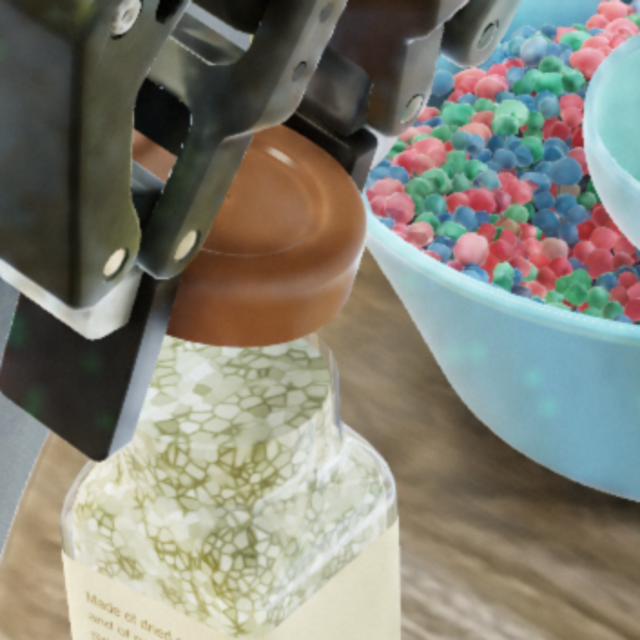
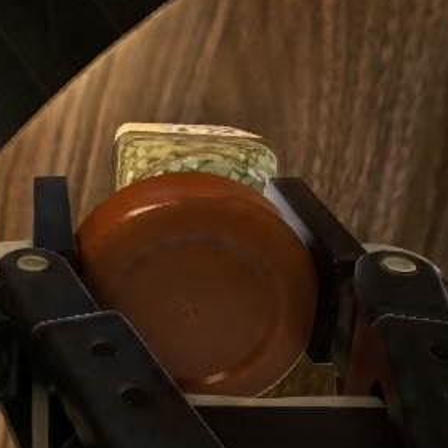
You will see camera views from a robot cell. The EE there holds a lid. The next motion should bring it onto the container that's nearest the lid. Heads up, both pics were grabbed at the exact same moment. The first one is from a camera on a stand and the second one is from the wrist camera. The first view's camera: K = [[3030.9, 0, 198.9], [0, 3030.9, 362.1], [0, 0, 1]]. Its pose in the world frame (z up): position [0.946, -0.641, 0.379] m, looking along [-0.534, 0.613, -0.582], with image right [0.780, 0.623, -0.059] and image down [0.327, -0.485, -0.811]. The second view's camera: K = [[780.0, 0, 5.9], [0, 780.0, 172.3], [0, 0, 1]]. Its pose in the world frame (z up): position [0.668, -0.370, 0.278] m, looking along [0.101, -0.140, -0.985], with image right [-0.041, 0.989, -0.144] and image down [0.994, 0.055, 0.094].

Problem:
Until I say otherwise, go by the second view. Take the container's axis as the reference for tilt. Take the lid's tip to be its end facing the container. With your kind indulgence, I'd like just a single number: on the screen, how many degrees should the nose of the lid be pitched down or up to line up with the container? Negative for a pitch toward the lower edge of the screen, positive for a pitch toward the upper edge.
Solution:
-14°
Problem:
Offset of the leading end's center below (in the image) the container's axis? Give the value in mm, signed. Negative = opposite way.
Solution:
4
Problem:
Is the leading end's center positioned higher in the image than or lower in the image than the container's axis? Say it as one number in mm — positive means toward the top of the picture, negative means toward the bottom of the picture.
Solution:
-4
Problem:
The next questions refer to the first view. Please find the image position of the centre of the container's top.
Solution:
[221, 376]
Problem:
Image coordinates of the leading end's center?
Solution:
[206, 251]
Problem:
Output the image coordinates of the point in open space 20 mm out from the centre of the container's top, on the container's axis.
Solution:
[214, 270]
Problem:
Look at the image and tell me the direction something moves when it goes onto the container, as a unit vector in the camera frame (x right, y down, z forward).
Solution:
[0.06, 0.81, 0.58]
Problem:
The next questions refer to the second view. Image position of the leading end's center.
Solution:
[180, 282]
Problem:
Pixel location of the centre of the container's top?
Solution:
[202, 235]
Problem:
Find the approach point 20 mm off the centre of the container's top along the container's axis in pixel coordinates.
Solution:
[212, 252]
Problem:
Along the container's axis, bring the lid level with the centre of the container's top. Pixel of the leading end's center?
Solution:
[170, 252]
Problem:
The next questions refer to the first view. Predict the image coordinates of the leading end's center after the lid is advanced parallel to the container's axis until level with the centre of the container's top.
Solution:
[217, 406]
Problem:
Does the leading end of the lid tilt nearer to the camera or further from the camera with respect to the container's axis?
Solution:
further
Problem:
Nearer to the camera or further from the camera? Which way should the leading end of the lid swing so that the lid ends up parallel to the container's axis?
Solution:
nearer
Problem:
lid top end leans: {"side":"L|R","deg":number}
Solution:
{"side":"R","deg":14}
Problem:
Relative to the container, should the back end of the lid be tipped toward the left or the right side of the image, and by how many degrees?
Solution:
Toward the left side, 14 degrees
